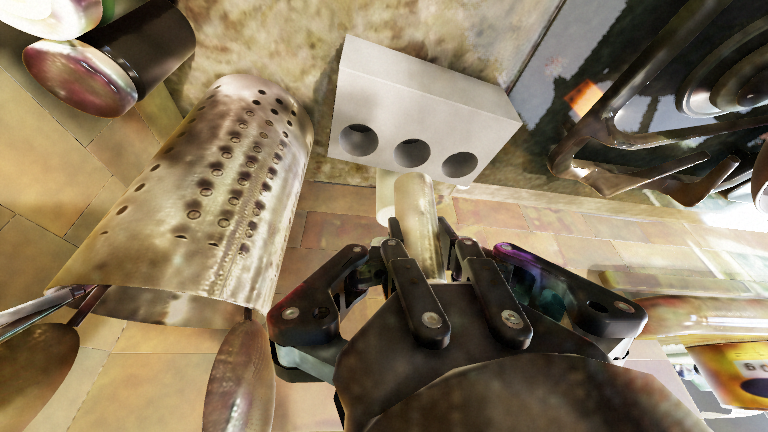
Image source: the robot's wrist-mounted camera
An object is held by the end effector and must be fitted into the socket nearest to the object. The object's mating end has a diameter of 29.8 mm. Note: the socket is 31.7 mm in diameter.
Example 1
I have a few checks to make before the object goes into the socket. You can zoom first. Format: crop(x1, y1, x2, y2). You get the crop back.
crop(350, 110, 540, 300)
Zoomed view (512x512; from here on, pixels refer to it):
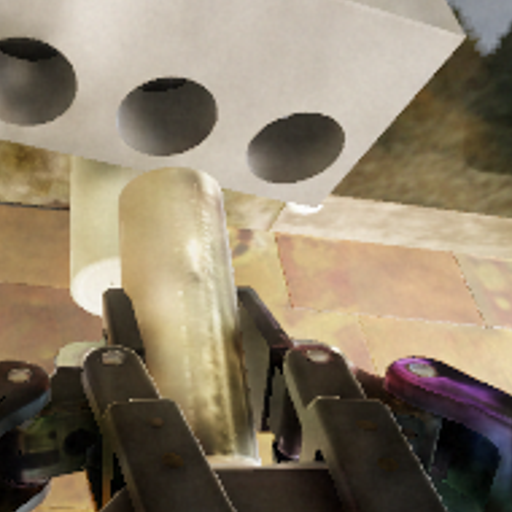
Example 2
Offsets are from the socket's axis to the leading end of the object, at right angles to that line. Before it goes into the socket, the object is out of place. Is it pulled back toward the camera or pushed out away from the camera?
Pushed out
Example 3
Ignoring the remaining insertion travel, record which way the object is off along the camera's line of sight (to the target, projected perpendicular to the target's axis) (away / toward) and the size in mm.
Away, 2 mm
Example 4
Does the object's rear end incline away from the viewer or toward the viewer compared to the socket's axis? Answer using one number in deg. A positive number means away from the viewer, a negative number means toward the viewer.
4
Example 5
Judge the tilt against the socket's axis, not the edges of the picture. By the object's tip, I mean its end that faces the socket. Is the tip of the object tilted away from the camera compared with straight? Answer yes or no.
no
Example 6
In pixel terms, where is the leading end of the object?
[169, 199]
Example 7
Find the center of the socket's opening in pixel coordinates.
[166, 119]
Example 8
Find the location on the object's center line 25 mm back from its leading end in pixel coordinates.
[175, 273]
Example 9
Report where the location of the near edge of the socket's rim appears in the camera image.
[162, 77]
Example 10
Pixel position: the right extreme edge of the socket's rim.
[218, 112]
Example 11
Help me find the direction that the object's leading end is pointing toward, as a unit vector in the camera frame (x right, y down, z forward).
[-0.01, -0.86, 0.51]
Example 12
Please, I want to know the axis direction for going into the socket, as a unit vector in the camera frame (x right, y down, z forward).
[0.00, -0.82, 0.58]
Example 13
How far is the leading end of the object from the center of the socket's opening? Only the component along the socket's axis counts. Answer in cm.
3.2 cm
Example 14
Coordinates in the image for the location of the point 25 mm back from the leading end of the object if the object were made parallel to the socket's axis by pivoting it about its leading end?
[175, 269]
